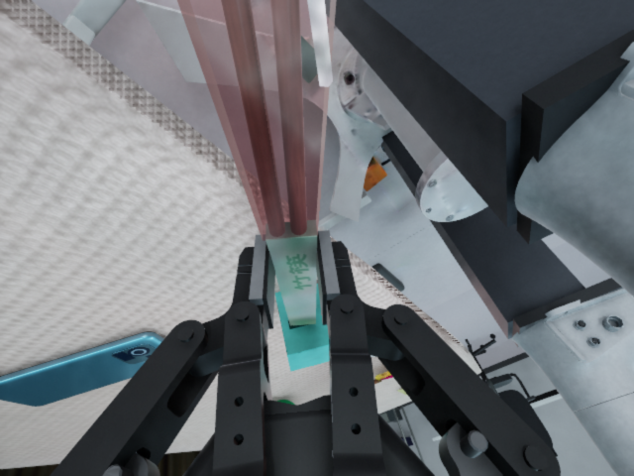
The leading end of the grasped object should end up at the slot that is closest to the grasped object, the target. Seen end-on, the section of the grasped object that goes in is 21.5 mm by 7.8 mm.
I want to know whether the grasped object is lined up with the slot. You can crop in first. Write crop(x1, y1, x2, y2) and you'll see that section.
crop(260, 260, 360, 360)
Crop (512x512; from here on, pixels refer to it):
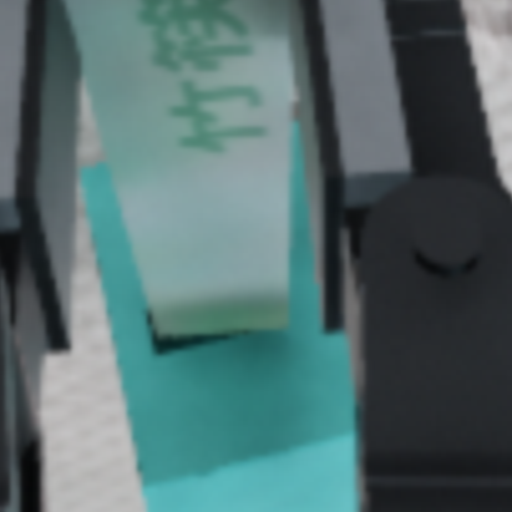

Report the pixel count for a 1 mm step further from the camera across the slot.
5.6

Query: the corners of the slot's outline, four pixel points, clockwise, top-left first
[144, 308], [273, 277], [286, 324], [154, 356]

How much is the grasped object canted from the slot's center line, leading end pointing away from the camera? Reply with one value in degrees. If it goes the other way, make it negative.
+11.5

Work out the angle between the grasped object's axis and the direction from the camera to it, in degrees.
13.1

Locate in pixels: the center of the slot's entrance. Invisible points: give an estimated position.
[215, 316]

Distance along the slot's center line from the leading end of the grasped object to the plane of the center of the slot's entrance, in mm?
3 mm

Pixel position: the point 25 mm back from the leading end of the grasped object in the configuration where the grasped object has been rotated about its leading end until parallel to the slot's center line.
[215, 239]

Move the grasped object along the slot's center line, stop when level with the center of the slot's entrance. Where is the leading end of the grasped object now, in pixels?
[222, 317]

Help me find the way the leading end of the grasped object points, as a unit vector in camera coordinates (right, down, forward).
[-0.01, 0.46, 0.89]

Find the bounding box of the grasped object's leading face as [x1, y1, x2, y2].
[155, 280, 288, 338]

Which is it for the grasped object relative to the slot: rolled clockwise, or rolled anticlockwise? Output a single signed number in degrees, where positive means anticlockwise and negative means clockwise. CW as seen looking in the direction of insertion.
-9.9

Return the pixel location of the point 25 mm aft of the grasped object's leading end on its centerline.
[216, 271]

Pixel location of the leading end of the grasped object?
[221, 309]

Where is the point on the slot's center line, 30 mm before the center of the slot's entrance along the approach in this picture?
[207, 232]
